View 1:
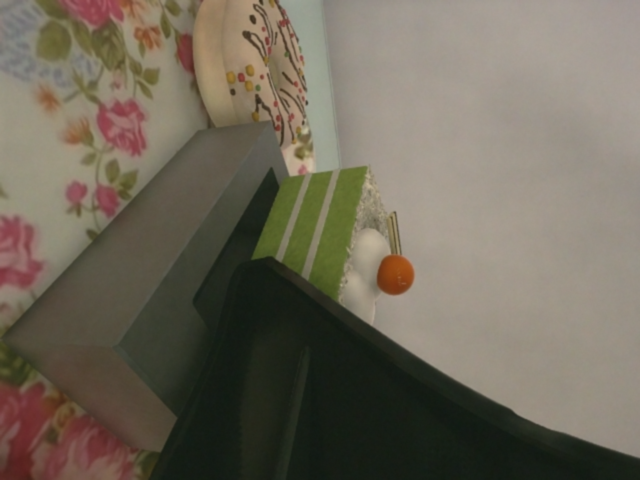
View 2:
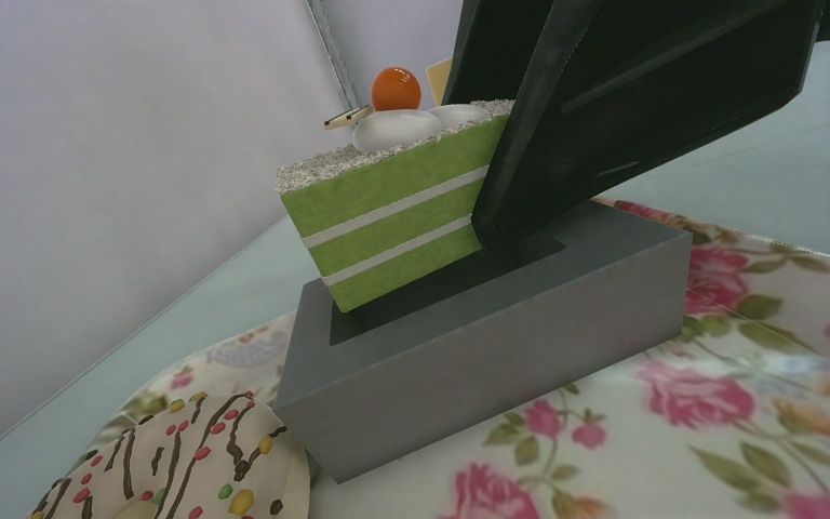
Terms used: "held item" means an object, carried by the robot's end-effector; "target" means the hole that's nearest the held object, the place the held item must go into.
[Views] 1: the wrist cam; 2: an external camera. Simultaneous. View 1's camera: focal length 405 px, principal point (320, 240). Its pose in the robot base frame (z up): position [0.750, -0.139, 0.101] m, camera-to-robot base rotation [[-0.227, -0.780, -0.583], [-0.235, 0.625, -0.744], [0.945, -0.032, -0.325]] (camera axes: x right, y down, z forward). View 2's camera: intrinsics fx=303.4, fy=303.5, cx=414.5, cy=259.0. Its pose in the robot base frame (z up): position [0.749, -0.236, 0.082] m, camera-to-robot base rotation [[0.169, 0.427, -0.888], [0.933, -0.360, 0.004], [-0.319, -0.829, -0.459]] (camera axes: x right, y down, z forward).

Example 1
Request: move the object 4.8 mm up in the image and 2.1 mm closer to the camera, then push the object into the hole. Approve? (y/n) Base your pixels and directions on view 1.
No. Tilt the object's tail end 5 degrees farther from the camera, pivoting on its leading end. Twist it 10 degrees clockwise, as seen from its tail end. Then make that move, and push it straight in.
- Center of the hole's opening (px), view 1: (255, 257)
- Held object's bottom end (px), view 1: (274, 271)
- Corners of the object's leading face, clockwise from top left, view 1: (283, 176), (312, 227), (264, 380), (217, 339)
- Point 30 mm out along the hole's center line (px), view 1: (341, 255)
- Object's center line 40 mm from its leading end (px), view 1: (392, 270)
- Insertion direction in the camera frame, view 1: [-0.95, 0.03, 0.33]
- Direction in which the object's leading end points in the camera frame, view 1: [-0.91, 0.04, 0.41]
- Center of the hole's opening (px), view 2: (435, 269)
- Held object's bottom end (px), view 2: (430, 243)
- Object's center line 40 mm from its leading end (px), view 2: (394, 99)
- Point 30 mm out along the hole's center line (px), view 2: (401, 172)
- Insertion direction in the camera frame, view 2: [0.32, 0.83, 0.46]
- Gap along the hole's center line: 6.0 mm
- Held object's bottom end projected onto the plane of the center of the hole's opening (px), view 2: (436, 259)
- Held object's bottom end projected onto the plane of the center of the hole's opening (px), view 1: (258, 271)

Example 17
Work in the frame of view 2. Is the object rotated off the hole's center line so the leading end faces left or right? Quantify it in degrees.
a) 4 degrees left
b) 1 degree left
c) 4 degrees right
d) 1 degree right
a

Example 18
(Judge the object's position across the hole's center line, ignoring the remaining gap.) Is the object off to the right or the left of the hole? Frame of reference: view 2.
It's off to the right.

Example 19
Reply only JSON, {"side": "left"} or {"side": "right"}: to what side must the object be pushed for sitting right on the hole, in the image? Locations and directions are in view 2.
{"side": "left"}

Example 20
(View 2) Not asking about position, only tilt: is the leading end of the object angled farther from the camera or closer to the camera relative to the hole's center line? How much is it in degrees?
Farther, 4 degrees

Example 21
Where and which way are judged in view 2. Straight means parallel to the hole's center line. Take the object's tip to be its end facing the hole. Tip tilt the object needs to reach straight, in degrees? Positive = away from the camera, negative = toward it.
-4°
